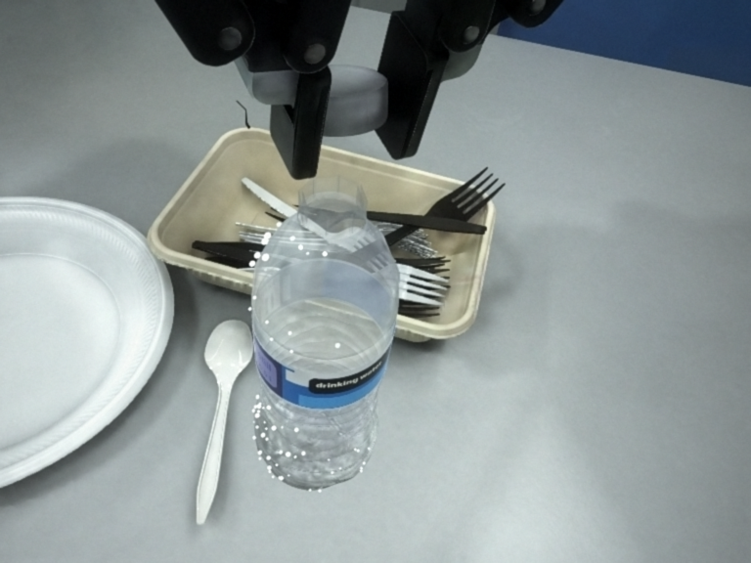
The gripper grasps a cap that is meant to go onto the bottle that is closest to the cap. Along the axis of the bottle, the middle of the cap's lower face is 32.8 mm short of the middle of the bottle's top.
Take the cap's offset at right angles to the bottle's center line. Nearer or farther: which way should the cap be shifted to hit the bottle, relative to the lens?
Farther
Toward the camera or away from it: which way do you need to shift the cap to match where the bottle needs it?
Away
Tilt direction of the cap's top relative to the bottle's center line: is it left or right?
left
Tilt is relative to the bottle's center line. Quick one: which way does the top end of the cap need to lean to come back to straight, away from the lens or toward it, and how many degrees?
Toward the lens, 12°
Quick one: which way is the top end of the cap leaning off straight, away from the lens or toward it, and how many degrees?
Away from the lens, 12°
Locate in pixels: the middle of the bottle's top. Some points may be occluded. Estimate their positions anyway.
(333, 195)
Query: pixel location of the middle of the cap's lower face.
(338, 118)
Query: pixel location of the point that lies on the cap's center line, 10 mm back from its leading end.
(337, 85)
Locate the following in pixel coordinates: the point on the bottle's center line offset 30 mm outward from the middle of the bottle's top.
(339, 121)
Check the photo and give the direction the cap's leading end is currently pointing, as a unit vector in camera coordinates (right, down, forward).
[0.00, 0.80, 0.60]
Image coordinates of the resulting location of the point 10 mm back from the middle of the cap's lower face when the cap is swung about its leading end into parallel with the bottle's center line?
(340, 88)
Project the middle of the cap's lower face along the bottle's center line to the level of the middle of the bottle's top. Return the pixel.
(332, 200)
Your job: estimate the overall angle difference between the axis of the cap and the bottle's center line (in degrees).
14°
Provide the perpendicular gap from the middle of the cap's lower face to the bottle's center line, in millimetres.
2.6 mm
